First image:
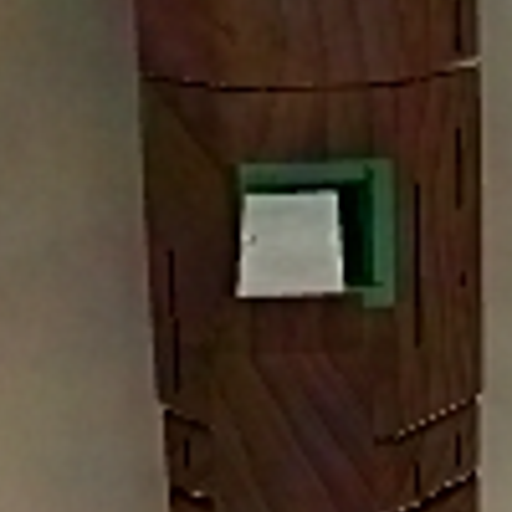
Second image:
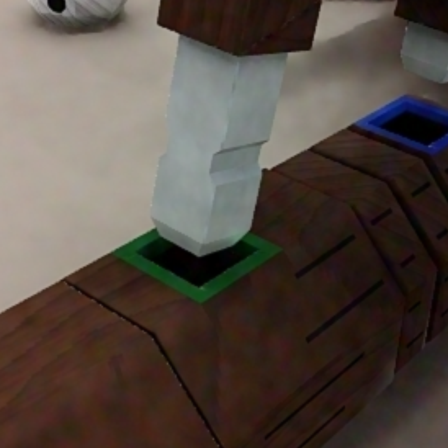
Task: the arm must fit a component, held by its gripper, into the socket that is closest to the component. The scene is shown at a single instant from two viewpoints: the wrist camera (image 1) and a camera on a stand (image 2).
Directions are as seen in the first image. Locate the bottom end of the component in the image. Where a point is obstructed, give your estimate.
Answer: [292, 221]
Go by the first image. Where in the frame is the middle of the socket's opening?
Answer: [317, 236]
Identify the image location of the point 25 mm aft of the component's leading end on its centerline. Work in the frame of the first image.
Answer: [293, 320]
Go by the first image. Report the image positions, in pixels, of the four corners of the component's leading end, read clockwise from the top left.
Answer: [253, 189], [329, 186], [332, 252], [257, 255]
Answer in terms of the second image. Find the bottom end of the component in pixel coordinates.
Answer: [196, 241]
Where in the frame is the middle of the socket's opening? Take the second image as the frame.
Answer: [197, 250]
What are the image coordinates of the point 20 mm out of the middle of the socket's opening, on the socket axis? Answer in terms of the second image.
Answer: [197, 146]
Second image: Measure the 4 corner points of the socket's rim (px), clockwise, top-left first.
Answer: [138, 251], [195, 219], [255, 249], [199, 285]
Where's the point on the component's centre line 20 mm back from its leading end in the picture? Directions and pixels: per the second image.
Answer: [218, 126]
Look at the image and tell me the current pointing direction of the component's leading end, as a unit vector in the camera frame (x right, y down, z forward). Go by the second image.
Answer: [-0.21, 0.89, 0.40]
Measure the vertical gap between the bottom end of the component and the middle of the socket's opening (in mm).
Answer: 5.1
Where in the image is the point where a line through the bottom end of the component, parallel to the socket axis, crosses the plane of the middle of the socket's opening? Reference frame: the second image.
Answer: [196, 267]
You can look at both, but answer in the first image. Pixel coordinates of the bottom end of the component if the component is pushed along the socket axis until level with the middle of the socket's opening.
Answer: [292, 212]
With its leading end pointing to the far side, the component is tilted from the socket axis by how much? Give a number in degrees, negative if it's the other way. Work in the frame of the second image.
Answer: -8.5
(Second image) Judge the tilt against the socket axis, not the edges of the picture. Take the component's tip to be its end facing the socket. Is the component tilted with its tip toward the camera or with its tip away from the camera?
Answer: It's tilted 8.5° with its tip toward the camera.
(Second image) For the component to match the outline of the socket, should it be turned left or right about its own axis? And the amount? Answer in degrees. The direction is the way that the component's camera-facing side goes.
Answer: 0.7 degrees left
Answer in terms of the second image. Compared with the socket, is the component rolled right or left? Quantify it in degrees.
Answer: 0.7 degrees right
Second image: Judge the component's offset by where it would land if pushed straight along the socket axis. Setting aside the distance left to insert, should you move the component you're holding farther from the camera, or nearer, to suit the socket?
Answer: Farther
